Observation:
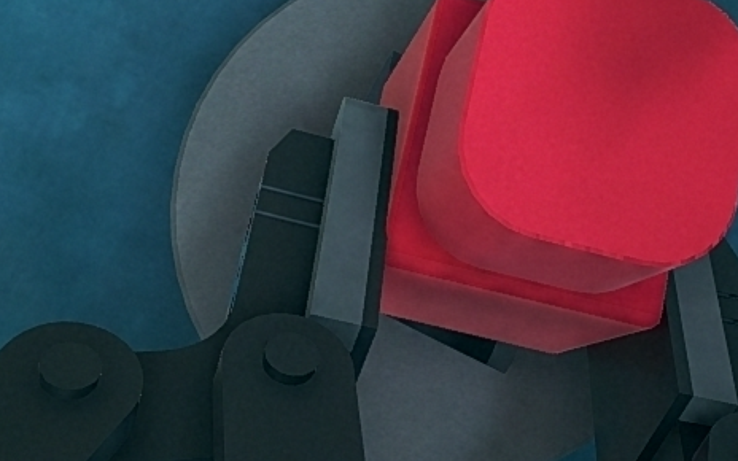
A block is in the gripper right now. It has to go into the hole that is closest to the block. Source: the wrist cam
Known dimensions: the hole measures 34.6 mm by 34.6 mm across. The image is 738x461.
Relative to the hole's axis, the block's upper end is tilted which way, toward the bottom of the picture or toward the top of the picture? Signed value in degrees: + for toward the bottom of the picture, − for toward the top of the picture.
+1
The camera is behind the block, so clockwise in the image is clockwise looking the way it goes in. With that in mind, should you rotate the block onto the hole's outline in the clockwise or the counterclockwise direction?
Rotate it in the clockwise direction.
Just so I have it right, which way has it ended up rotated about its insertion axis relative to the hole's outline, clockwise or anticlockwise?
Anticlockwise
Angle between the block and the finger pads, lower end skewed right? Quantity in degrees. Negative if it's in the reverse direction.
0
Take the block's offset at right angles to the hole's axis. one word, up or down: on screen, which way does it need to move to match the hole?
up
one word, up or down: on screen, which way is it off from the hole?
down
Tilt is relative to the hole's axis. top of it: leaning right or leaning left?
right
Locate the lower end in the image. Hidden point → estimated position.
[472, 216]
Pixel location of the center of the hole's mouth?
[447, 208]
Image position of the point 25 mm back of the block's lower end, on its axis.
[521, 178]
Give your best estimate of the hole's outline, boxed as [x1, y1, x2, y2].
[278, 49, 606, 374]
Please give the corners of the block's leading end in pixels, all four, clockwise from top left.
[385, 78], [600, 136], [560, 355], [332, 303]
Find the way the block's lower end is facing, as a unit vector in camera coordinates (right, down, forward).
[-0.27, 0.22, 0.94]
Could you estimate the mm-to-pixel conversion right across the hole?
7.1
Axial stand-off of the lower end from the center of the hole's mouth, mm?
Can't tell exactly when looking along the axis: roughly 0 to 14 mm. A side view would help.
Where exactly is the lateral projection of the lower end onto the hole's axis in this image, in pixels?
[453, 198]
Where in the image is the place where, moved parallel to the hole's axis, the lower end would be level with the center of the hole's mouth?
[466, 225]
